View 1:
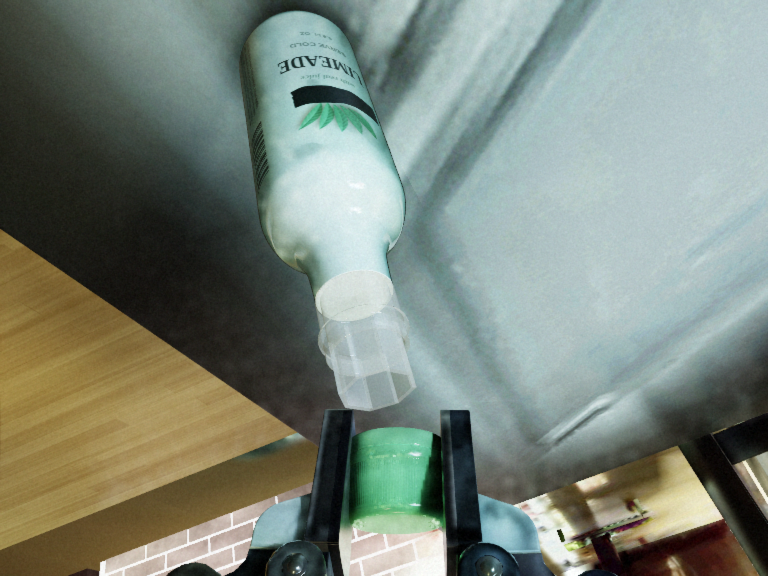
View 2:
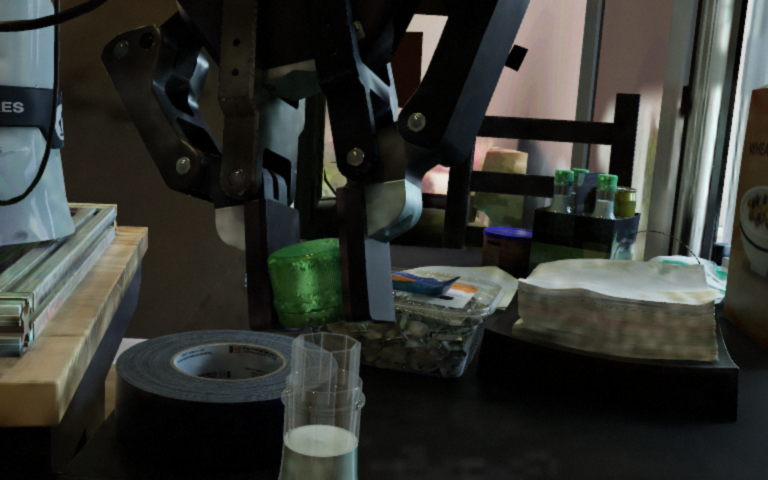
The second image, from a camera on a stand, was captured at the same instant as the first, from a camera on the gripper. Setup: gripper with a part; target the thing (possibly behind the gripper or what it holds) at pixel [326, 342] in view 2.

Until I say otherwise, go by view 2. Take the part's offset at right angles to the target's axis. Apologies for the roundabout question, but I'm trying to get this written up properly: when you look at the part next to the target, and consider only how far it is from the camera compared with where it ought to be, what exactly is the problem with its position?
It's too close to the camera

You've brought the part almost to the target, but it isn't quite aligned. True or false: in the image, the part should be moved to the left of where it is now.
False

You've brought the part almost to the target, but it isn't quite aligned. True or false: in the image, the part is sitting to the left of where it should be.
True

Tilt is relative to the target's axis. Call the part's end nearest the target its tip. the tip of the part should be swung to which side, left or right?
left

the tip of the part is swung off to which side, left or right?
right
